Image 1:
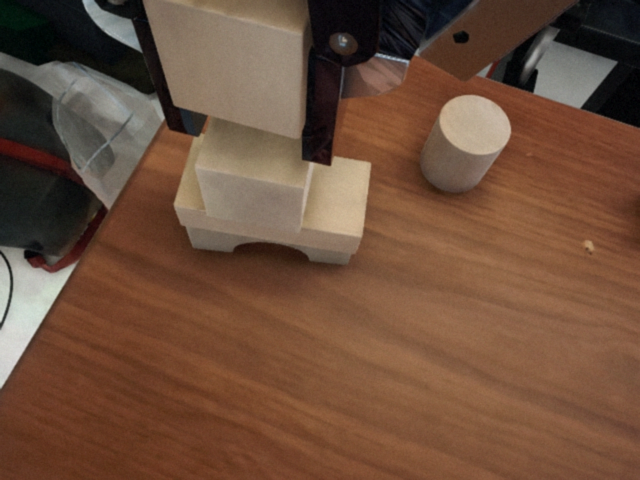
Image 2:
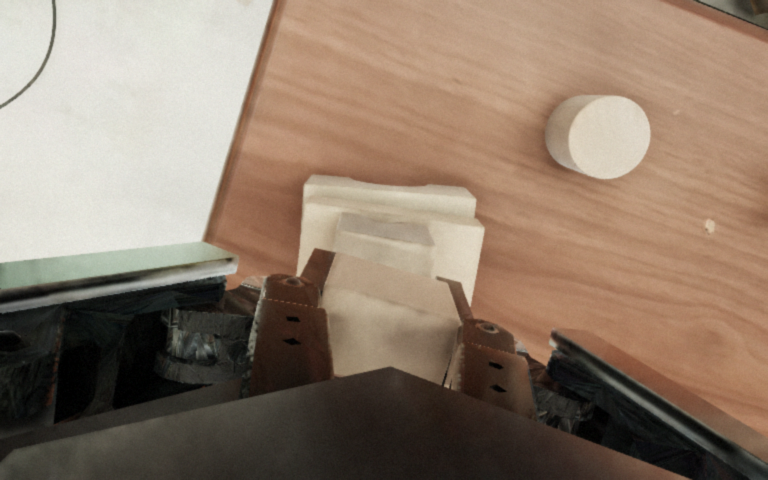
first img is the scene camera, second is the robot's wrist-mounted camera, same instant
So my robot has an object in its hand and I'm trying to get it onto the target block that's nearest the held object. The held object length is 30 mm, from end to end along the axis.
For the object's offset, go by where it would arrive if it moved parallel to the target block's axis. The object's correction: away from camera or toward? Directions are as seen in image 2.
Toward the camera.
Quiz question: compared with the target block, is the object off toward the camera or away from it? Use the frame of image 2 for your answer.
Away from it
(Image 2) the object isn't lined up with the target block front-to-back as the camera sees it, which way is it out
back, away from the camera
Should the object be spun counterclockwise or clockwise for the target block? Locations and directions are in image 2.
Counterclockwise
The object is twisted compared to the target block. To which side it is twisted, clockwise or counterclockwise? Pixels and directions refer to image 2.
Clockwise
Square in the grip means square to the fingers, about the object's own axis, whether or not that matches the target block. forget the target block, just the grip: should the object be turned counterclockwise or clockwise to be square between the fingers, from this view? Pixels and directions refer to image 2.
counterclockwise
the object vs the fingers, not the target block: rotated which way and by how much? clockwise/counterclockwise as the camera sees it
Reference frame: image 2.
clockwise, 3°
